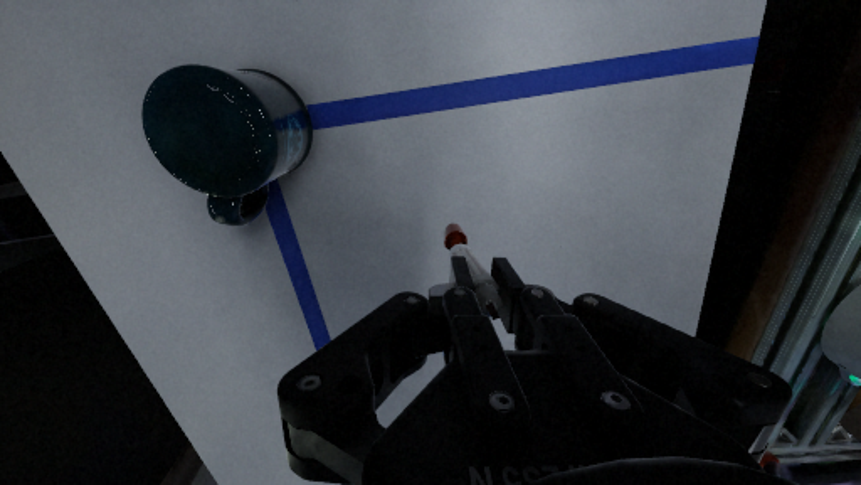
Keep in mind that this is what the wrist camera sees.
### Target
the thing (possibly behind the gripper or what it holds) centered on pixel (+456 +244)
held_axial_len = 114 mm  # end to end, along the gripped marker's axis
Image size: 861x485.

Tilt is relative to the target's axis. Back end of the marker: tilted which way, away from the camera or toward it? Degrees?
Toward the camera, 13°
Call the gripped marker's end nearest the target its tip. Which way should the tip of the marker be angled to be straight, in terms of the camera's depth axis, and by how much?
Toward the camera, 13°
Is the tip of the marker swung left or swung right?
It's swung left.
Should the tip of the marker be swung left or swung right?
It should be swung right.
